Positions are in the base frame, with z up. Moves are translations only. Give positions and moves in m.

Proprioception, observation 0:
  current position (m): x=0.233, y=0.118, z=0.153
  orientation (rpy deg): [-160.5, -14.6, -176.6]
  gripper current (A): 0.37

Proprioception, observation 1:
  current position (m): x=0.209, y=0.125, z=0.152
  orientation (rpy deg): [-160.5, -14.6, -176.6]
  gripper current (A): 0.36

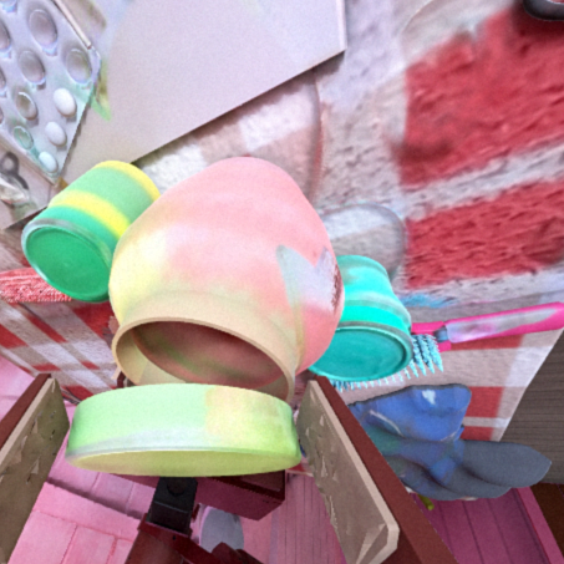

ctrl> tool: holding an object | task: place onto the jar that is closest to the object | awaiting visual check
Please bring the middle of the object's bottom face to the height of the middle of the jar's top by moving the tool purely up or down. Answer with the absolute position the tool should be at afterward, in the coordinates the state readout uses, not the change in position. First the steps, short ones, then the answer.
Now at x=0.209, y=0.125, z=0.152
Move by x=0.000, y=0.000, z=-0.017
x: 0.209 + 0.000 = 0.209
y: 0.125 + 0.000 = 0.125
z: 0.152 - 0.017 = 0.135
Answer: x=0.209, y=0.125, z=0.135
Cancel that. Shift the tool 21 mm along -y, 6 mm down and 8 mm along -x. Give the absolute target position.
x=0.201, y=0.104, z=0.146
